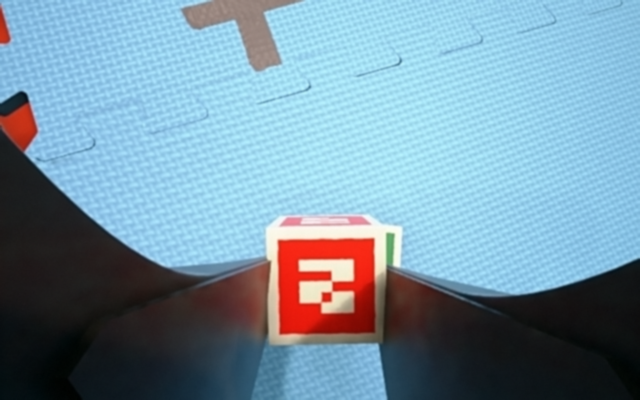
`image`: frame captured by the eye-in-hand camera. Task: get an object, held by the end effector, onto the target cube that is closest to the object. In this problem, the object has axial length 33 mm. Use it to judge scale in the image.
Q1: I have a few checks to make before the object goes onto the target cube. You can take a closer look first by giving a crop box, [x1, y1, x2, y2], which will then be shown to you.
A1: [120, 110, 410, 400]
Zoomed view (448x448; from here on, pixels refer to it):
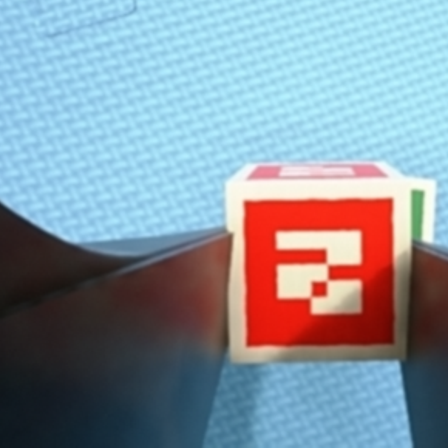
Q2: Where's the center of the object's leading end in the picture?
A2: x=316, y=231
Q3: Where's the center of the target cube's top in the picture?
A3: x=376, y=232
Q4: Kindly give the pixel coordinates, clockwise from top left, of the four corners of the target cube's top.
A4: x=324, y=166, x=436, y=180, x=430, y=298, x=313, y=288
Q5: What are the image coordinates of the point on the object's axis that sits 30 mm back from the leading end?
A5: x=318, y=268
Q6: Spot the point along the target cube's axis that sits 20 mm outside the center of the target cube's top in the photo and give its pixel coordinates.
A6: x=399, y=231
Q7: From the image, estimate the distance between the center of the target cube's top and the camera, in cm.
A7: 15.6 cm
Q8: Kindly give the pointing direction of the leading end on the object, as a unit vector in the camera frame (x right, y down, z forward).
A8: [0.00, -0.06, 1.00]
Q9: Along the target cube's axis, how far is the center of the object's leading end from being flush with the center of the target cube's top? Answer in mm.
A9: 20.0 mm
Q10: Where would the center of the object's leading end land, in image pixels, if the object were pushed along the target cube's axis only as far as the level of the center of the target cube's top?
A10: x=304, y=232
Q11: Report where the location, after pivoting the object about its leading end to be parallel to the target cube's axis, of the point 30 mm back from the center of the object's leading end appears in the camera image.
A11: x=344, y=229
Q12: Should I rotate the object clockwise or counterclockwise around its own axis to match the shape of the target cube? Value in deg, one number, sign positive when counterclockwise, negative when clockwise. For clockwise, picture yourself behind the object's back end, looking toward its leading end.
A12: -8
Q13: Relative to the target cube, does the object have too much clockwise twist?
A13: No.
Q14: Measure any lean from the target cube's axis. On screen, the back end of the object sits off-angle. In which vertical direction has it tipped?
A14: Down
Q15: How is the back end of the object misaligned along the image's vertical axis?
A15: Tilted down
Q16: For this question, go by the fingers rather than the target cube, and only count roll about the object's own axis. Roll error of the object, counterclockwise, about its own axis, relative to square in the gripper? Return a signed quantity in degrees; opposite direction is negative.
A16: 5
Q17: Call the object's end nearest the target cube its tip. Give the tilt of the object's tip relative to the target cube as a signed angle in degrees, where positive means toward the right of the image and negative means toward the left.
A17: +9°
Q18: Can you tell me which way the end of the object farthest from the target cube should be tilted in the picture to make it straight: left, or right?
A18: Right
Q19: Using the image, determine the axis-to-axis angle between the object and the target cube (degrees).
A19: 16°
